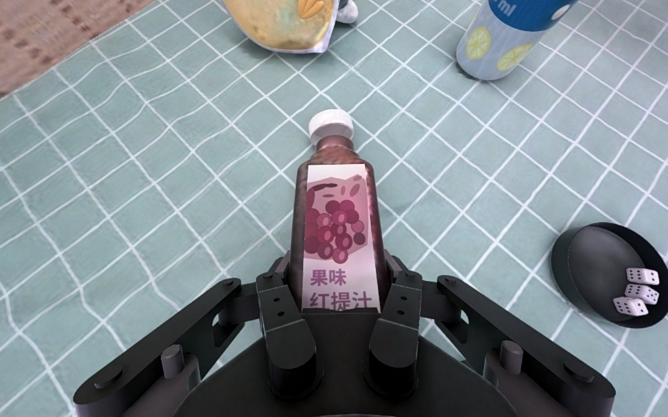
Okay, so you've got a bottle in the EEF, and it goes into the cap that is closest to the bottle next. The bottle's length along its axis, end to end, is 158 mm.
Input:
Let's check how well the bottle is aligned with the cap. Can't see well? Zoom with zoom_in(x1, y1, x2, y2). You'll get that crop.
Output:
zoom_in(210, 50, 470, 310)
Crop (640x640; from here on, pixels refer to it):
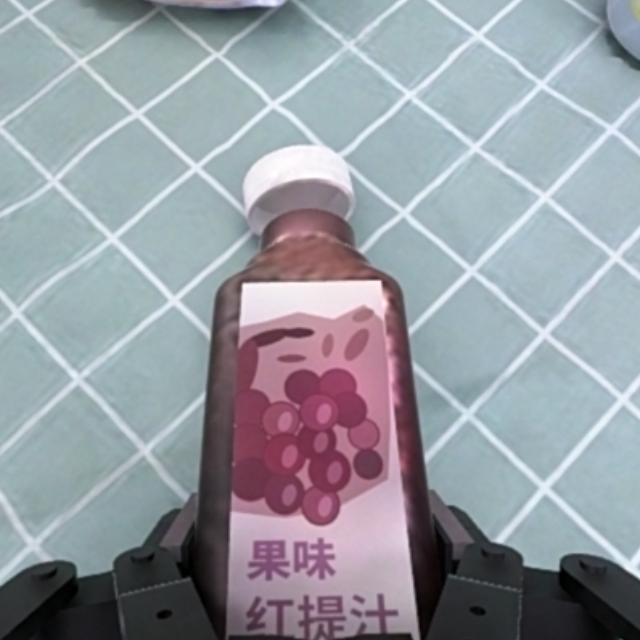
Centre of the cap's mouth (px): (301, 213)
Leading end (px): (307, 245)
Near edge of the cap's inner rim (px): (295, 183)
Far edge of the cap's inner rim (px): (306, 239)
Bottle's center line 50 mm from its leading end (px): (310, 360)
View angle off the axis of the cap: 57 deg
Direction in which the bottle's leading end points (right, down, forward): [-0.02, -0.89, 0.46]
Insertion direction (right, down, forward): [-0.16, -0.96, 0.23]
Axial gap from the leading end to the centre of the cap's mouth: 12 mm
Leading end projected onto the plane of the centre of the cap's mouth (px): (302, 218)
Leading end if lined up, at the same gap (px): (306, 241)
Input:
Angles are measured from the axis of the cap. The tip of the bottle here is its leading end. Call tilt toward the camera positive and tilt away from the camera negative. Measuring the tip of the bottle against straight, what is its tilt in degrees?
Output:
-15°
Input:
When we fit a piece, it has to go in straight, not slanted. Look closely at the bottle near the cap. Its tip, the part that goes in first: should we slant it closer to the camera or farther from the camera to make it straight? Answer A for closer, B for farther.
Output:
A
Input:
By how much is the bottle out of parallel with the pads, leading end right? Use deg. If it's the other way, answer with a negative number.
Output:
0
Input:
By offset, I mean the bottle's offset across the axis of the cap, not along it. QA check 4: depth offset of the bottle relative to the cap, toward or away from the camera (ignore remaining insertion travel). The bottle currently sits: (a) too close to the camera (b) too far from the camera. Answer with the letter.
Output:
b
